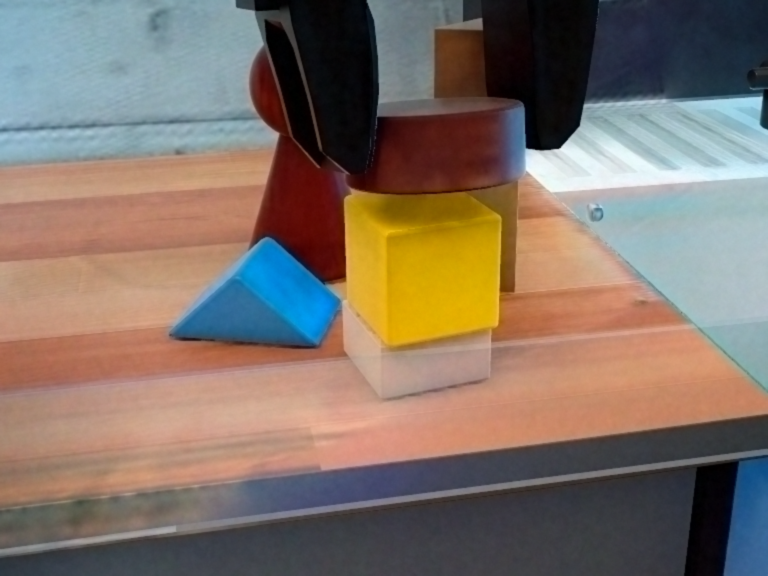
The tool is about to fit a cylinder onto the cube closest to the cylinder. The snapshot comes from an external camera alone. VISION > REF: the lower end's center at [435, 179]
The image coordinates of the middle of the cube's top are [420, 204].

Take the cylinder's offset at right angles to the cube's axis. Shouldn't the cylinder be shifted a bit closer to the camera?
No

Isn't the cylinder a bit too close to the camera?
Yes

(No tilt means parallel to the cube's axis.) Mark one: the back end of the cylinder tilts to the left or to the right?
left

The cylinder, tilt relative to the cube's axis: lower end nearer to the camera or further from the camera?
Nearer

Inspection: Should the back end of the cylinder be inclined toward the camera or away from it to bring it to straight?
The back end should be inclined 8.6° toward the camera.
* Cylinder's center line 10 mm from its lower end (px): [433, 135]
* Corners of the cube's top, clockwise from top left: [342, 194], [450, 179], [503, 215], [385, 232]
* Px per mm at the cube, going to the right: 4.3
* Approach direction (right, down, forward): [0.01, 0.92, 0.40]
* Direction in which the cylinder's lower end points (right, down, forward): [0.06, 0.97, 0.25]
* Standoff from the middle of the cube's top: 7.0 mm
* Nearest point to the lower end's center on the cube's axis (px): [420, 175]
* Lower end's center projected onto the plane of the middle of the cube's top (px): [435, 209]
